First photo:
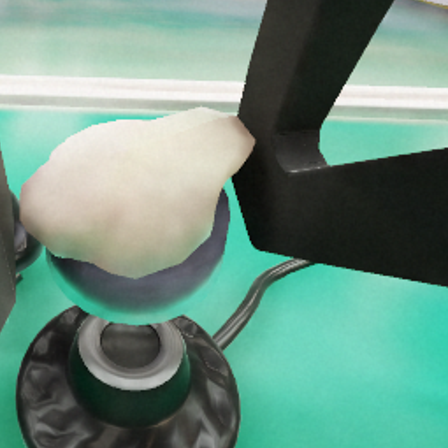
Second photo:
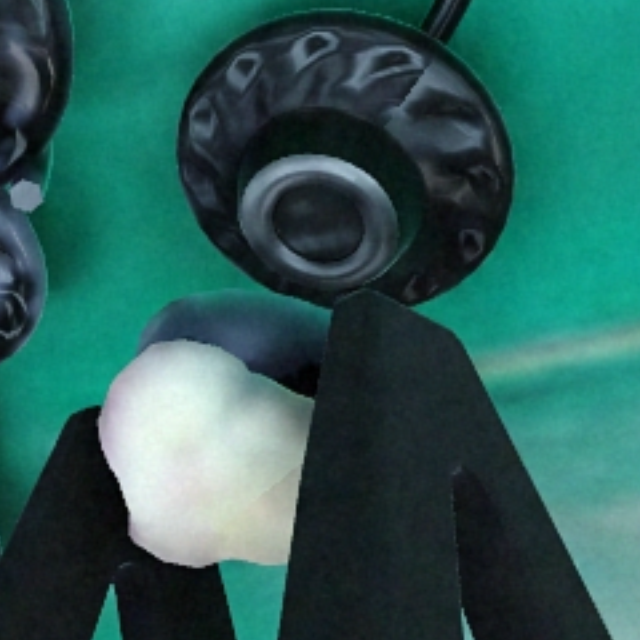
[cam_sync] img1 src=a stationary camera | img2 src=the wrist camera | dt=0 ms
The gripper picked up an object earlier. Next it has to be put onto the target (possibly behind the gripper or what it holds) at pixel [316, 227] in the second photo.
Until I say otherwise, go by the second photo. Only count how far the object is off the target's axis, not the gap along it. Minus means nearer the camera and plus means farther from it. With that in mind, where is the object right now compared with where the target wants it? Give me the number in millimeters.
+2.1 mm
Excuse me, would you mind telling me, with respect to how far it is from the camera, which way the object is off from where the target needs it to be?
Too far from the camera
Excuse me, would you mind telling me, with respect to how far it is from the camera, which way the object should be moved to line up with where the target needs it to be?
Nearer the camera
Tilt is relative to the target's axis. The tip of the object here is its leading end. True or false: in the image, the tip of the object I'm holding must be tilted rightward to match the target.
True
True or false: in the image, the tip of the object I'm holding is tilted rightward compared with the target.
False
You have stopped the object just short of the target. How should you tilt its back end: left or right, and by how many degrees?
Left, 7°
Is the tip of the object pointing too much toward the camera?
Yes
